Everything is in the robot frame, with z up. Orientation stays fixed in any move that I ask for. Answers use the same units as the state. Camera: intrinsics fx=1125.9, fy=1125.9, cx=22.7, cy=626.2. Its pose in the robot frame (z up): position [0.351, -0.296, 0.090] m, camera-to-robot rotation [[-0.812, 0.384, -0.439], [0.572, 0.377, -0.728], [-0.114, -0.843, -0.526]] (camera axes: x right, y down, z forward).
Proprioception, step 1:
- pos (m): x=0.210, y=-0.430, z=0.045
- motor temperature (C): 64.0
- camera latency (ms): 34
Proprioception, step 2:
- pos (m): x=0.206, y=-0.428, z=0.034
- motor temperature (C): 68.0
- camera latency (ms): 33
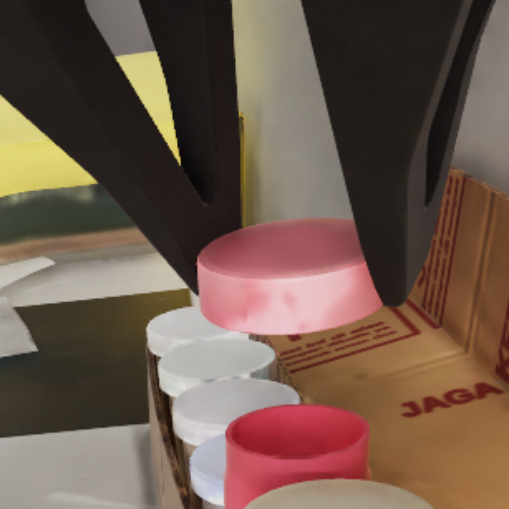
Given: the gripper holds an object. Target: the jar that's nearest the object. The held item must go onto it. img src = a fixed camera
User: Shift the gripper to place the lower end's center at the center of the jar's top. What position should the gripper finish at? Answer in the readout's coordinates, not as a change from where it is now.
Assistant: x=0.204, y=-0.429, z=0.010
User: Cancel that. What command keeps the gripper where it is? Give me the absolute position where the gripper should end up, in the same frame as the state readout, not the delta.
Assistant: x=0.206, y=-0.428, z=0.034
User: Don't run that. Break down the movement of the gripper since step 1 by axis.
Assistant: x=-0.004, y=0.002, z=-0.011
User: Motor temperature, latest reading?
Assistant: 68.0 C
